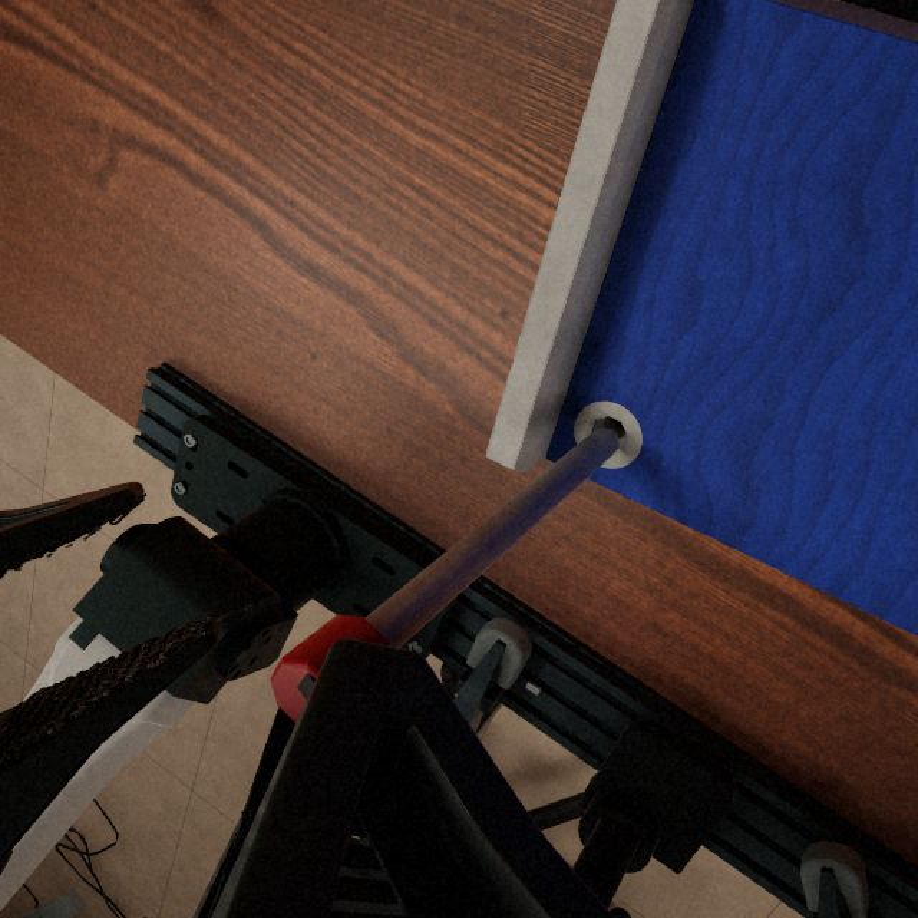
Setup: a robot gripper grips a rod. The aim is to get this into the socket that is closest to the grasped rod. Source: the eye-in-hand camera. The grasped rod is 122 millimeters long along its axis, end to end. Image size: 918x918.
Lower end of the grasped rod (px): [612, 435]
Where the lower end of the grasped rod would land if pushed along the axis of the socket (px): [616, 431]
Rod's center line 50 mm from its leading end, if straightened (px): [528, 518]
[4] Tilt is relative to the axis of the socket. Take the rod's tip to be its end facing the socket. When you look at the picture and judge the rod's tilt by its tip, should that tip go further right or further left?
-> The tip should go further left.
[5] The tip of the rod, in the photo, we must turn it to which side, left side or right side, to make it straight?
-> left
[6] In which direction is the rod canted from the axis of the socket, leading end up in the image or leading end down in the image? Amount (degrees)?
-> Down, 0.9 degrees
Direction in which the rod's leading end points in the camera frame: [0.50, -0.34, 0.80]
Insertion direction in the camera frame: [0.47, -0.36, 0.81]
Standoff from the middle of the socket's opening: 3 mm
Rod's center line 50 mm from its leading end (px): [522, 513]
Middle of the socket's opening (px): [607, 435]
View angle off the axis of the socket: 28.8 degrees
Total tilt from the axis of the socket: 1.9 degrees
